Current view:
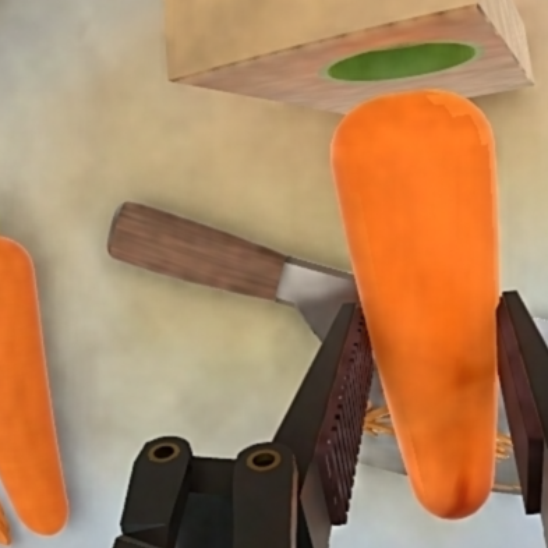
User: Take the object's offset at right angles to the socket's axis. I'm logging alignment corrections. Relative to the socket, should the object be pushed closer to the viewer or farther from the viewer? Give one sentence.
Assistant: It should be pushed farther from the viewer.
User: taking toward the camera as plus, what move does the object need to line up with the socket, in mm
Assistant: -8.7 mm
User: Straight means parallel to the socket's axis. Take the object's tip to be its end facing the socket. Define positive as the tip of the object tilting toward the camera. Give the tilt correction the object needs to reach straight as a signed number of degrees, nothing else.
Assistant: -8
